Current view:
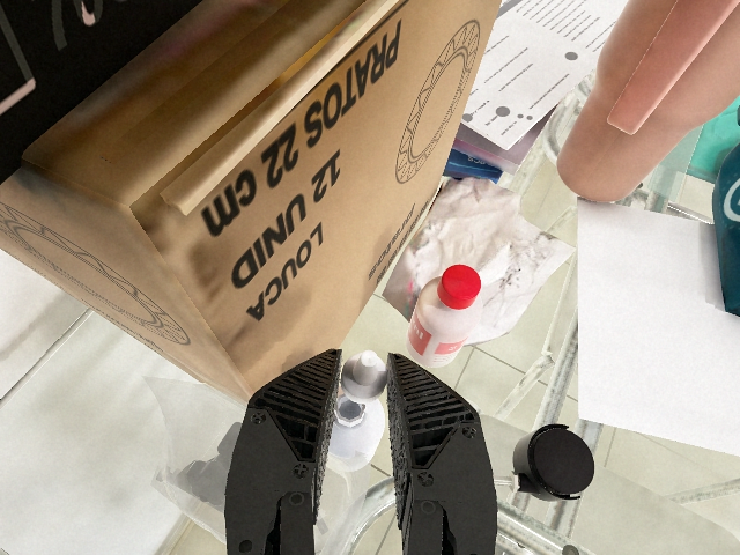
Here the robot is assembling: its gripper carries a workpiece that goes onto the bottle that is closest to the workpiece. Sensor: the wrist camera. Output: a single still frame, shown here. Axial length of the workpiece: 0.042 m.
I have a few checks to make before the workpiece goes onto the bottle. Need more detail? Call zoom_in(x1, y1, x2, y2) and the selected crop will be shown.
zoom_in(290, 310, 420, 440)
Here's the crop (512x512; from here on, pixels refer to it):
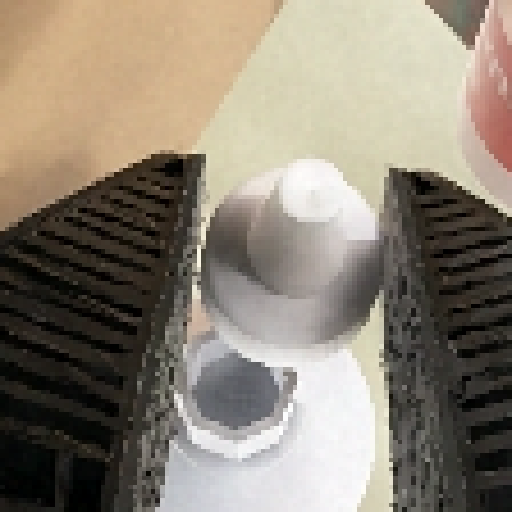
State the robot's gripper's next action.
Tilt the workpiece's top 5 degrees up in the image, pivoting on its bottom. Move the workpiece 5.2 mm left and 5.6 mm down in the image. Then guide it straight on.
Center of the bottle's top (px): (236, 380)
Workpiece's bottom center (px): (287, 278)
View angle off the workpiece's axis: 11 degrees
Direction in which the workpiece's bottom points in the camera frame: [-0.06, 0.40, 0.92]
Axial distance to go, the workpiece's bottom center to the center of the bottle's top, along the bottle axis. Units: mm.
Can't tell exactly when looking along the axis: probably 5 to 29 mm. A side view would settle it.
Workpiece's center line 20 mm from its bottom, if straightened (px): (294, 225)
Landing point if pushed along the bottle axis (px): (280, 334)
